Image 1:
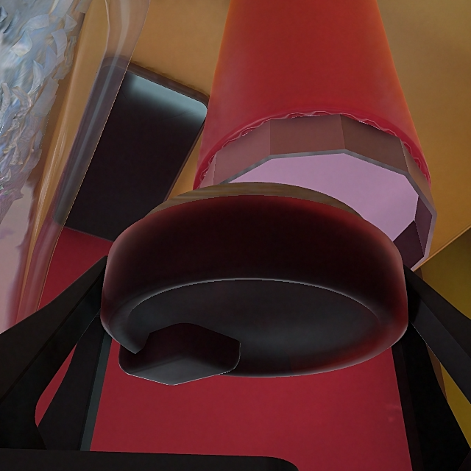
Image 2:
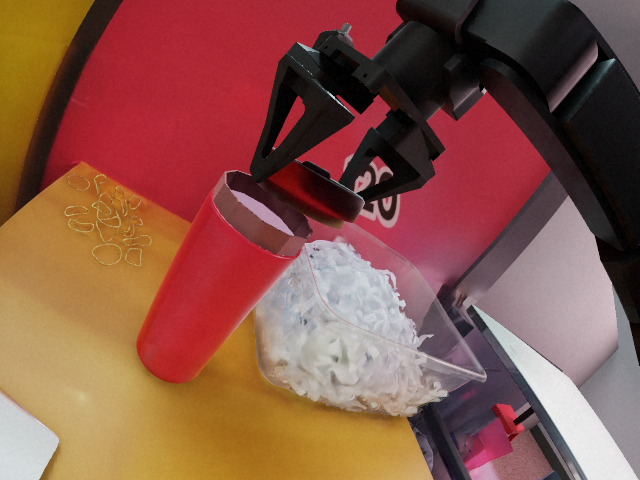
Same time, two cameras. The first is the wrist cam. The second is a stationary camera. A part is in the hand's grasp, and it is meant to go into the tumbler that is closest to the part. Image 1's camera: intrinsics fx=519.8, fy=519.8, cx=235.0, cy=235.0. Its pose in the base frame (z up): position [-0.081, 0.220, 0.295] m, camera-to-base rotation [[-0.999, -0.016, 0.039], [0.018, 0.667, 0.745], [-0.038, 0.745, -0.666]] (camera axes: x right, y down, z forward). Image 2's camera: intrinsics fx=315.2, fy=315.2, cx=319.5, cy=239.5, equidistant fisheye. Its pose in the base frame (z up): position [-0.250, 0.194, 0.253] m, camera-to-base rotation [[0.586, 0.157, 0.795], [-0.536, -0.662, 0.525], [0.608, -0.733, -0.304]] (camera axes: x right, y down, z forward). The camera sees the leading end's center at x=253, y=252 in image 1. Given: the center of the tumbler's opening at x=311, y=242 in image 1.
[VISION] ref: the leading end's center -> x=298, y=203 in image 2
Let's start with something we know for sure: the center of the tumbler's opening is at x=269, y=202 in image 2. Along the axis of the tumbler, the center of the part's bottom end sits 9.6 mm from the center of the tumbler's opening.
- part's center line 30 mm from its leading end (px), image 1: x=251, y=348
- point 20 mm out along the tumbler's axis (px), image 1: x=315, y=293
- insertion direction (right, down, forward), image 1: [0.04, -0.75, 0.67]
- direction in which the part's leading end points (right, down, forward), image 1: [0.04, -0.86, 0.51]
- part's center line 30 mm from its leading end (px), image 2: x=318, y=168
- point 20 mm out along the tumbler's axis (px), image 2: x=285, y=180
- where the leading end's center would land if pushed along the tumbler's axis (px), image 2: x=290, y=213
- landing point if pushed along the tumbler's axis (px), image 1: x=253, y=229
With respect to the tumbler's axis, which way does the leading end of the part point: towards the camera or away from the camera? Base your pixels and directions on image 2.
towards
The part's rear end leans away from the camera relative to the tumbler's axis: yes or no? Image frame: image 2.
yes
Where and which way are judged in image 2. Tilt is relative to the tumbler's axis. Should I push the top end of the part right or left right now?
Right
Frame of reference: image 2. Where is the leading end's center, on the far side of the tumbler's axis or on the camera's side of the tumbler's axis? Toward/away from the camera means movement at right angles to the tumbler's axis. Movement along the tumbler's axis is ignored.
far side
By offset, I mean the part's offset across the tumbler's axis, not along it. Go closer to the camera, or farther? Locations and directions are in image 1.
Farther.
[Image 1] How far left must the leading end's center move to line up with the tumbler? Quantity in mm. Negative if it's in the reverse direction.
-18.2
